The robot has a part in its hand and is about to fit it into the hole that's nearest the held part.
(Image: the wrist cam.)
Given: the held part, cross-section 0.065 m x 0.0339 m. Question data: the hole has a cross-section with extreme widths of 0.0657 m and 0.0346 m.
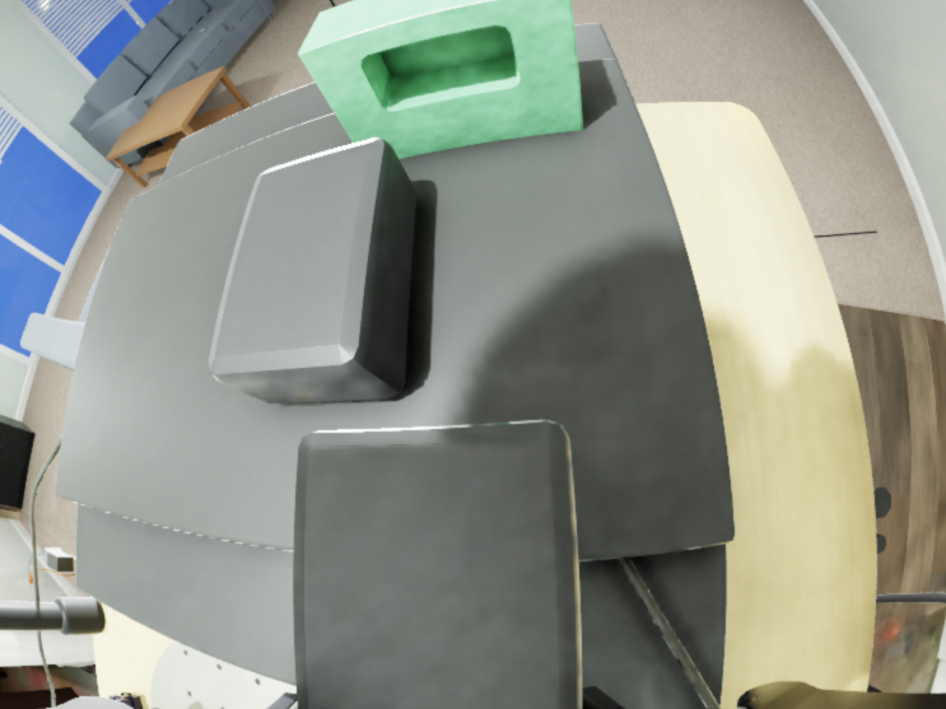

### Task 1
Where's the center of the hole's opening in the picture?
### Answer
(440, 70)
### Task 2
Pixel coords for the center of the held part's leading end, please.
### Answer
(436, 437)
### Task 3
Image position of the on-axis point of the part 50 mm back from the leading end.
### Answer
(440, 633)
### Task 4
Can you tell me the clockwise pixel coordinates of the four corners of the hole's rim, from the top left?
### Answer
(356, 58), (508, 23), (521, 86), (385, 113)
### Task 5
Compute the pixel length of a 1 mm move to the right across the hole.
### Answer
2.3
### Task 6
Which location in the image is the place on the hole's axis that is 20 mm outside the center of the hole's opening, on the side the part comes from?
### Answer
(438, 95)
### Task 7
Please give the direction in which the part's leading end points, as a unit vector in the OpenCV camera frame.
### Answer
[-0.03, -0.91, 0.41]
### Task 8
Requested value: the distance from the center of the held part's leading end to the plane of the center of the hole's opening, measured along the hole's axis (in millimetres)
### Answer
153.8 mm
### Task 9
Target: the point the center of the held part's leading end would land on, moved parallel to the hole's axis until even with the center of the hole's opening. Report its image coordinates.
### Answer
(449, 70)
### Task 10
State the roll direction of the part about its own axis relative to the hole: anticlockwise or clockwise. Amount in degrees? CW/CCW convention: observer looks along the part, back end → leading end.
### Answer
Clockwise, 6°
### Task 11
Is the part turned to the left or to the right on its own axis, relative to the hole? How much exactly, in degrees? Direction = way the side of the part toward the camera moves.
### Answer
Right, 6°
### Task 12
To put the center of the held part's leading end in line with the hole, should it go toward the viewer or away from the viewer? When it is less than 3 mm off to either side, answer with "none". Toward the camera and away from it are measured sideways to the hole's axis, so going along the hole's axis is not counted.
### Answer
none
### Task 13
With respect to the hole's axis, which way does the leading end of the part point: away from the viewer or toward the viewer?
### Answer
Away
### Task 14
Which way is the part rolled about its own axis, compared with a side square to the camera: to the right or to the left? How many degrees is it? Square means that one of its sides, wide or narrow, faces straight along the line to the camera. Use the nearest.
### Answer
Left, 12°
